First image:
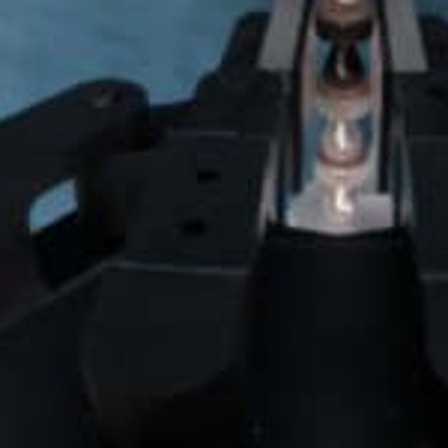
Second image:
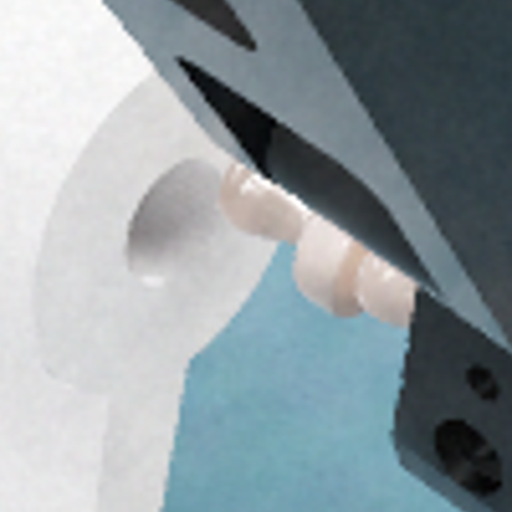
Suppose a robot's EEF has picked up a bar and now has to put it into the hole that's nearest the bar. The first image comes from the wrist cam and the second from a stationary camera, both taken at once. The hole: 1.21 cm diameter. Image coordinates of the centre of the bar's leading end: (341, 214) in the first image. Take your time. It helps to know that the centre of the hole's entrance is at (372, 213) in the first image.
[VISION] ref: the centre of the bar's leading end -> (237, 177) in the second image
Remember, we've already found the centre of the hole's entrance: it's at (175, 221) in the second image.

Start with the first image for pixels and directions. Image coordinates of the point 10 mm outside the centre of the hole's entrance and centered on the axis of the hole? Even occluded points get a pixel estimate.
(374, 178)

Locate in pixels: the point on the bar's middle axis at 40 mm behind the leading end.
(343, 47)

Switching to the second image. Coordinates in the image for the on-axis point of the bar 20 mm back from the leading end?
(411, 287)

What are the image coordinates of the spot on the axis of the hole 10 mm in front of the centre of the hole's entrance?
(260, 272)

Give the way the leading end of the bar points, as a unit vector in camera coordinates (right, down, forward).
[-0.76, -0.50, 0.43]

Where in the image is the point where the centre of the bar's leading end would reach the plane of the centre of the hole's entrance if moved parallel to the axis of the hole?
(227, 171)

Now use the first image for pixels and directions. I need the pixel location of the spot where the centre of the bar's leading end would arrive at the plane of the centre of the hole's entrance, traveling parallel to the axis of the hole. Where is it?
(340, 219)

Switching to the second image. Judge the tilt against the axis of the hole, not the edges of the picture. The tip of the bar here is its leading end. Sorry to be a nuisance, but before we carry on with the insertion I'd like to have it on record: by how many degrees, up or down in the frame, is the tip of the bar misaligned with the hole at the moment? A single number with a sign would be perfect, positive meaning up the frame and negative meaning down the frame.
+2°

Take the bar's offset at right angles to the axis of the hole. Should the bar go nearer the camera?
Yes

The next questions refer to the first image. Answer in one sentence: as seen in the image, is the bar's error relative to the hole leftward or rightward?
Its error is leftward.

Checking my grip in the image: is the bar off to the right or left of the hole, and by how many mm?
Left, 6 mm

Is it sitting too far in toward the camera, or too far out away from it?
Too far in toward the camera
